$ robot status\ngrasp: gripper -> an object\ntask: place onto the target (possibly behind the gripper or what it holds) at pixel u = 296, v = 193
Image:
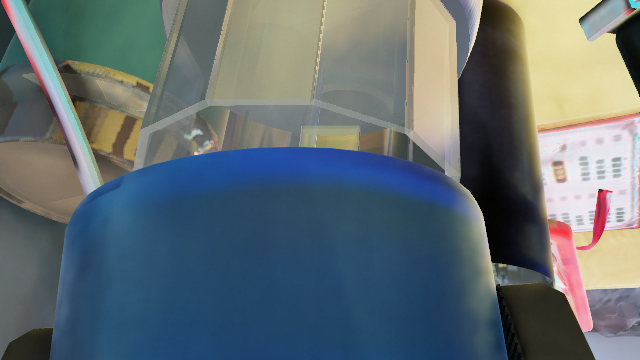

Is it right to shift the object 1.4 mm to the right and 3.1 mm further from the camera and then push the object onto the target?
Not yet. Tilt the object's rear end 9° to the left, pivoting on its leading end. Then make that move, and guide it straight on.

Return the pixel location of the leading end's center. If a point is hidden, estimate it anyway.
(281, 240)

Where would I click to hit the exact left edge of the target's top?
(134, 172)

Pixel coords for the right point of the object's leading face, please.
(467, 236)

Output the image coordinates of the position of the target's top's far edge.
(287, 247)

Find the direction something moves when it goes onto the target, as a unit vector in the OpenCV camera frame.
[0.09, -0.88, 0.46]

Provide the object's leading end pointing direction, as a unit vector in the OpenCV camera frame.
[-0.06, -0.90, 0.43]

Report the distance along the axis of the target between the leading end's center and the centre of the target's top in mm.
10.3 mm

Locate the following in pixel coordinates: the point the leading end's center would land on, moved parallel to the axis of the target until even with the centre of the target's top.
(288, 184)

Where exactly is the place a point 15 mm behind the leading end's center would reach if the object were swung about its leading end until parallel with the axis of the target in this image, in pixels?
(268, 335)

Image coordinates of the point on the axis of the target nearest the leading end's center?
(288, 248)

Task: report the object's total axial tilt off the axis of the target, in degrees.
9°
